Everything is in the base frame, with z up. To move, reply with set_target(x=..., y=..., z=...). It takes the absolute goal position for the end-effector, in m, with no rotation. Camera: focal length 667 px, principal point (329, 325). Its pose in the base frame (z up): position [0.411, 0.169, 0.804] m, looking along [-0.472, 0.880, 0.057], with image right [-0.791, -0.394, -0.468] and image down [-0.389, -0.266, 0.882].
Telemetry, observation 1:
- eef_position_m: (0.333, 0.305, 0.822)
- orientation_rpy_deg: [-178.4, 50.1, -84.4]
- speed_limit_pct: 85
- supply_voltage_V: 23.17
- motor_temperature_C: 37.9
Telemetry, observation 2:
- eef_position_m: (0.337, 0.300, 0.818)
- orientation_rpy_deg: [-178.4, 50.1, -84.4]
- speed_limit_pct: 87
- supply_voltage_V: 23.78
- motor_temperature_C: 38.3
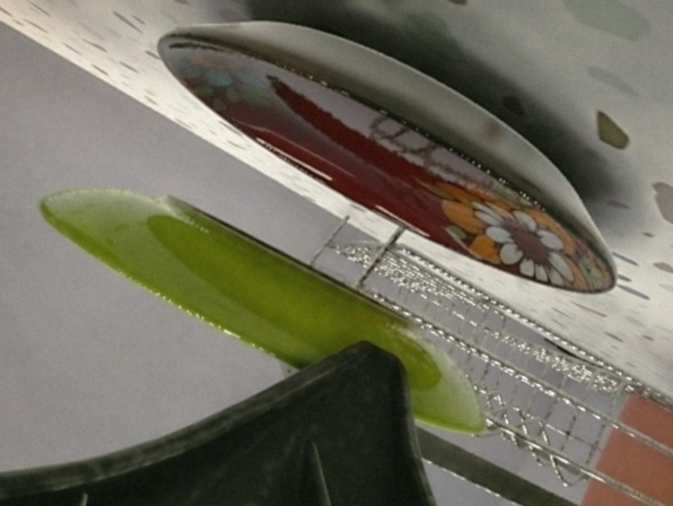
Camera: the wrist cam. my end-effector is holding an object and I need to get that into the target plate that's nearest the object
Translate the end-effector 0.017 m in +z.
set_target(x=0.337, y=0.300, z=0.835)

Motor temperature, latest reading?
38.3 C

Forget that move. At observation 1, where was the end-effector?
(0.333, 0.305, 0.822)
